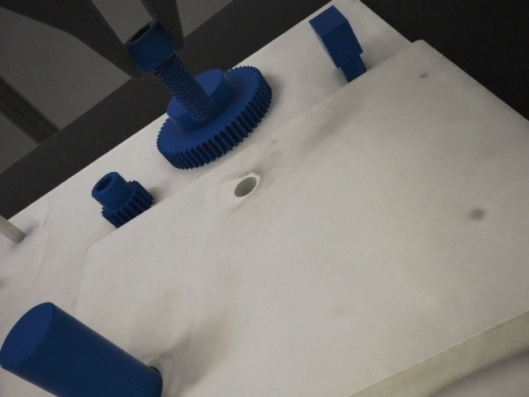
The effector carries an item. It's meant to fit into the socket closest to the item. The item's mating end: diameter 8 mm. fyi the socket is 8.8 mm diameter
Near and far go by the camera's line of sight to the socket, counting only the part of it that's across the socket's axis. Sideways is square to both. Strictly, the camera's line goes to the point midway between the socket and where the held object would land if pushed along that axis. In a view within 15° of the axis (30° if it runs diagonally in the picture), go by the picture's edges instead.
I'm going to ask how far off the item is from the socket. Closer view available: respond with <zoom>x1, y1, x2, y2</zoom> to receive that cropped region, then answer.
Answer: <zoom>90, 0, 340, 250</zoom>
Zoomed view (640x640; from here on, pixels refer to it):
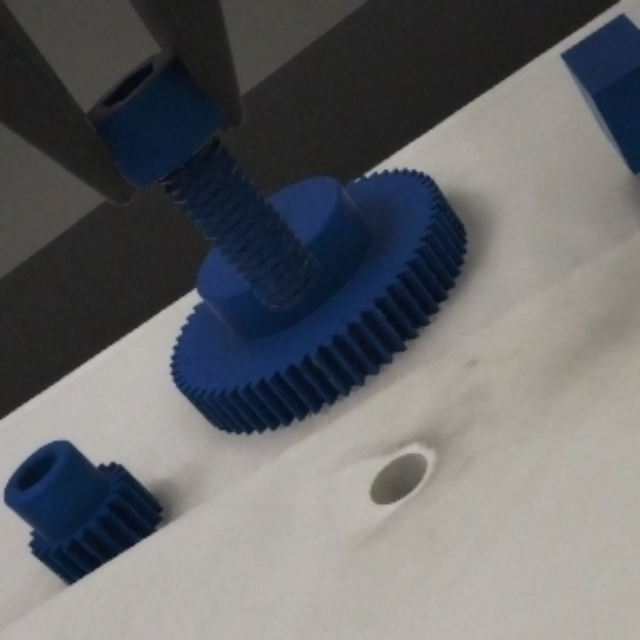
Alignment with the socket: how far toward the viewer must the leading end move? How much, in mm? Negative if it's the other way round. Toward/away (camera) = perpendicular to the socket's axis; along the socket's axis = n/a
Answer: -5.2
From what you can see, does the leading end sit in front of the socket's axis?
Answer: Yes
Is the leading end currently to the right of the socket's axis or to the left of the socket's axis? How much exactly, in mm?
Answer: Right, 5.0 mm
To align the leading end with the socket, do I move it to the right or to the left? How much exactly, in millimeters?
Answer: Left, 5.0 mm
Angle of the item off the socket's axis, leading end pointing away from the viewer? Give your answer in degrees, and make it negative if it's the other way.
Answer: -1
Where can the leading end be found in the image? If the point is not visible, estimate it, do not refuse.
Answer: (295, 288)
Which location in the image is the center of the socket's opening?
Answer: (398, 477)
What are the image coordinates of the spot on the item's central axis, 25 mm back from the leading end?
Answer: (146, 110)
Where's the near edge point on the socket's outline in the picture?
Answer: (409, 492)
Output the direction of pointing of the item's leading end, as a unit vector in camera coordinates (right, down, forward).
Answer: [0.54, 0.63, 0.55]
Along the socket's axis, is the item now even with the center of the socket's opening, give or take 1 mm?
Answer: No
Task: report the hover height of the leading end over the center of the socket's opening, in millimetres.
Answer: 31.9 mm
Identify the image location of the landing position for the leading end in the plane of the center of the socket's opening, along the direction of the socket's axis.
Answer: (441, 470)
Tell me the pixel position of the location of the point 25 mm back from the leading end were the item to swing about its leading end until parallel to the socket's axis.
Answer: (150, 108)
